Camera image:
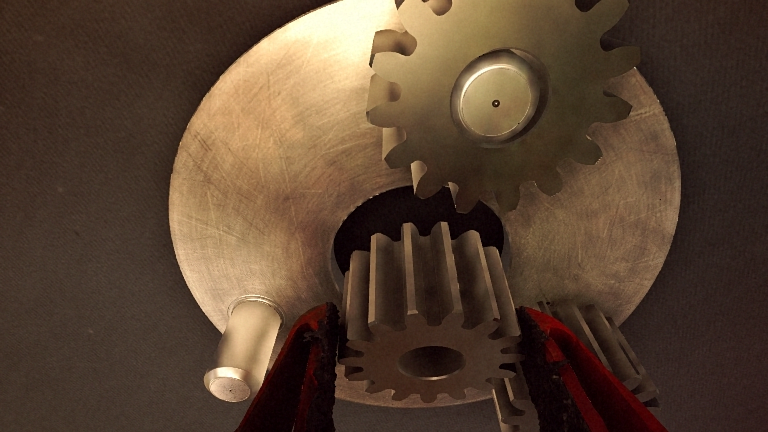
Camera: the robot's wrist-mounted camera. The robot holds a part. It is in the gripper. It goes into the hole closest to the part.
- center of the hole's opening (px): (420, 264)
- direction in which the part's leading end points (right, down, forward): [0.00, -0.68, 0.74]
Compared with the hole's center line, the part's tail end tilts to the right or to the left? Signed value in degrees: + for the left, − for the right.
+1
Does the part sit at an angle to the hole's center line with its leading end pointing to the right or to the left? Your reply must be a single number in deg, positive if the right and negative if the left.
+1
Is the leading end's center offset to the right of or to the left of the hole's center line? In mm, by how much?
right, 0.5 mm
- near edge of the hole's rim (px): (410, 185)
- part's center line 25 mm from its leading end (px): (431, 363)
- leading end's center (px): (423, 276)
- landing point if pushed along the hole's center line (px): (421, 265)
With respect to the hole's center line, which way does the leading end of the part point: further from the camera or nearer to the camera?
nearer
